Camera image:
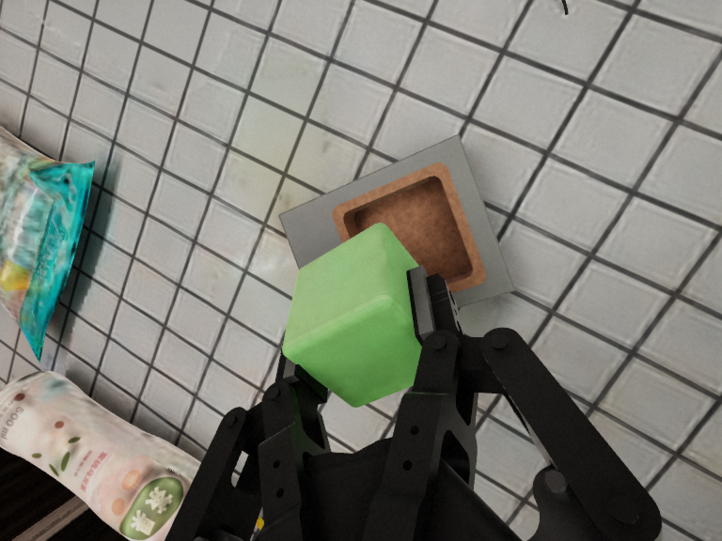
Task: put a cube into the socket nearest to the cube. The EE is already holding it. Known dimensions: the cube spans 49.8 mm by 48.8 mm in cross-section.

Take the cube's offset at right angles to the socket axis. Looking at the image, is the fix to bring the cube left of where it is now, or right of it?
The fix is to bring it right.
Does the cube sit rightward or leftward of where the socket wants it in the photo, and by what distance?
Leftward, 13.7 mm
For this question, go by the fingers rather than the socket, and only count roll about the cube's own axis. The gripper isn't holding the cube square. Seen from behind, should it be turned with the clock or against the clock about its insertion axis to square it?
It should be turned with the clock.
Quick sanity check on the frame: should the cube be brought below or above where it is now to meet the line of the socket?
Above
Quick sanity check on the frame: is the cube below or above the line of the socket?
Below
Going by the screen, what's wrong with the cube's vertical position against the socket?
It's low
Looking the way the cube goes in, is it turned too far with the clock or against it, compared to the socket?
Against it
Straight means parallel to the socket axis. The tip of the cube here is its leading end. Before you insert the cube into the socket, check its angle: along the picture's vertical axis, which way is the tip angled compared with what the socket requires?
Up
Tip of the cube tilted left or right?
Left
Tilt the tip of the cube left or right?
Right
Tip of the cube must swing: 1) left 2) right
2
